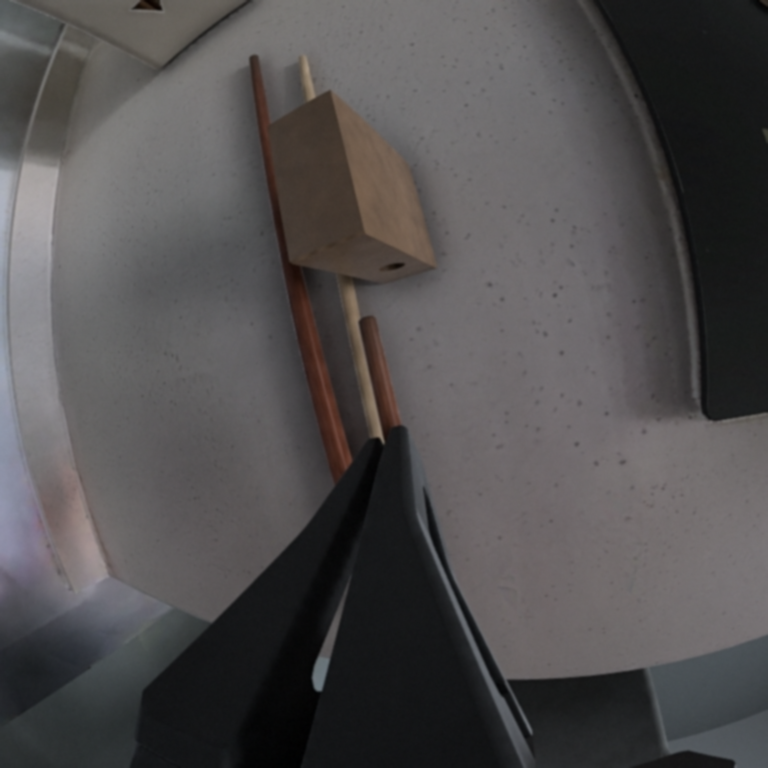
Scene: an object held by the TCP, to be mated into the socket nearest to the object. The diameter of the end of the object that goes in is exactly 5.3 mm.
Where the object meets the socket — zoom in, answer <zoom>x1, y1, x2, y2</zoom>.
<zoom>240, 210, 490, 460</zoom>
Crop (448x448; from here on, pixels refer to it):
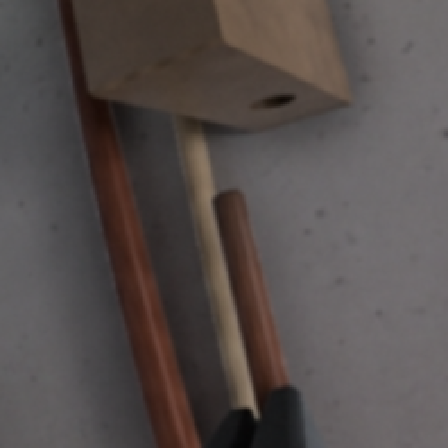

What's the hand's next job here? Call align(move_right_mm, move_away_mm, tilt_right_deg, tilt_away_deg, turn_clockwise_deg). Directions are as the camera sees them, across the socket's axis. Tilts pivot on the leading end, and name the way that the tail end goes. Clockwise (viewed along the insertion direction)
align(9.5, 5.3, 0, 0, 0)

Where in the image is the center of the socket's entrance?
x=272, y=102

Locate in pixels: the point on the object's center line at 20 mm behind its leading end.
x=257, y=331

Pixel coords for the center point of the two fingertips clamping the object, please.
x=276, y=425

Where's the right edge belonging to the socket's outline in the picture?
x=296, y=97

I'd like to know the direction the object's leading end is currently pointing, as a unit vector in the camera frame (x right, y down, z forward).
[-0.22, -0.97, -0.05]

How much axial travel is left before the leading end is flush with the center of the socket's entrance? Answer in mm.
12.5 mm

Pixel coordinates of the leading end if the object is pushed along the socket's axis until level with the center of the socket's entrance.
x=207, y=108

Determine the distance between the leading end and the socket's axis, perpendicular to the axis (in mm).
10.8 mm

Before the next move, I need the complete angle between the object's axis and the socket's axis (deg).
0°
